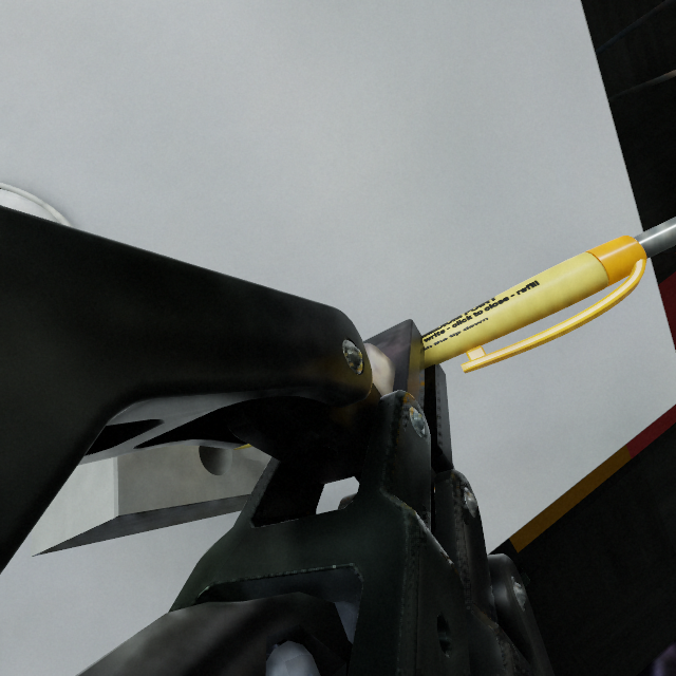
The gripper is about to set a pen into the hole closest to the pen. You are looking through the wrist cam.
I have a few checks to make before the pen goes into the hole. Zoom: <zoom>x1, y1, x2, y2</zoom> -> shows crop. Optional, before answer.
<zoom>170, 390, 280, 500</zoom>
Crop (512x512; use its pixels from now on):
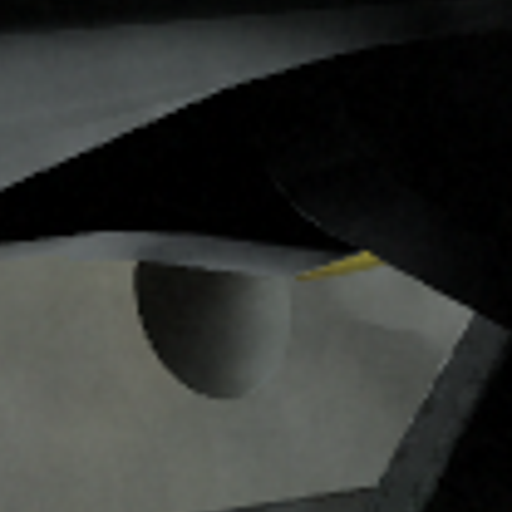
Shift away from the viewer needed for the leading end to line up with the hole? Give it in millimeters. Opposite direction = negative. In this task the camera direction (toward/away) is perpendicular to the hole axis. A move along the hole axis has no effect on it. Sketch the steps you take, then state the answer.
Leading end at [300, 255], hole at [216, 296]
Gap along the axis ≈ 4.8 mm
Pushed straight in, it lands at [253, 278]
Its miss has a component of 41.2 px away from the viewer
Scale that way ≈ 9.67 px/mm
Offset = 41.2 / 9.67 = 4.3 mm
Answer: -4.3
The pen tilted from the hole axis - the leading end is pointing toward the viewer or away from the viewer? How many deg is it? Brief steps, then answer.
If it were straight, the pen would be seen about 50° from end-on
It's seen about 49° from end-on
Its tail end leans 50 - 49 = 1° toward the viewer, so its leading end points away from the viewer
Answer: Away, 1°
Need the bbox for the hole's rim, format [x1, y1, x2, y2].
[134, 199, 290, 400]
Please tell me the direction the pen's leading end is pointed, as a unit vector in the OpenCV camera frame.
[-0.83, 0.46, 0.32]
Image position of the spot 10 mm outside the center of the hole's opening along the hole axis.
[317, 247]
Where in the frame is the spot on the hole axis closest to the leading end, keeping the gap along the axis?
[264, 273]
